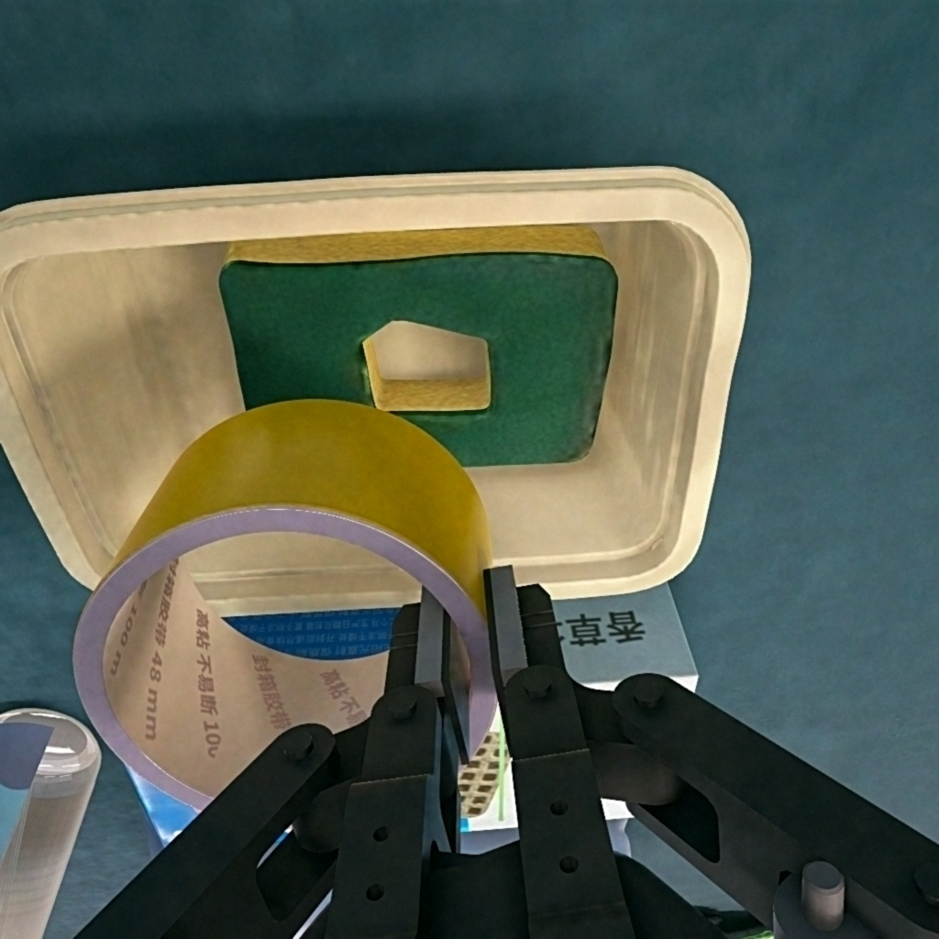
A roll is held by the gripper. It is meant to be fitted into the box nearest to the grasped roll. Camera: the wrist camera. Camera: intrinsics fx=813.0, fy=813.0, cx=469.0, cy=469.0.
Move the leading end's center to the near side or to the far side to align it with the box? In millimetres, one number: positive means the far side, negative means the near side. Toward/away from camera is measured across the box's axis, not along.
-32

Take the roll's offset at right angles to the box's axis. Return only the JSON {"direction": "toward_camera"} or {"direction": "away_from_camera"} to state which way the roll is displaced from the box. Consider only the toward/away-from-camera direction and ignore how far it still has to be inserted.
{"direction": "away_from_camera"}

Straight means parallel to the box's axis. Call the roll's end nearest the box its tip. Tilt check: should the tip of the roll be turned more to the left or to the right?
left

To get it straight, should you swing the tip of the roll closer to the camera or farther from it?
closer

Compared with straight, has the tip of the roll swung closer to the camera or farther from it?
farther
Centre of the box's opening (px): (373, 440)
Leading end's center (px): (327, 549)
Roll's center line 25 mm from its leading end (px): (313, 606)
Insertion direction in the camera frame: [-0.05, -0.61, 0.79]
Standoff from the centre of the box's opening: 8 mm
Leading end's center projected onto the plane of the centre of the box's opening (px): (330, 528)
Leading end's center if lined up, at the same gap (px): (371, 460)
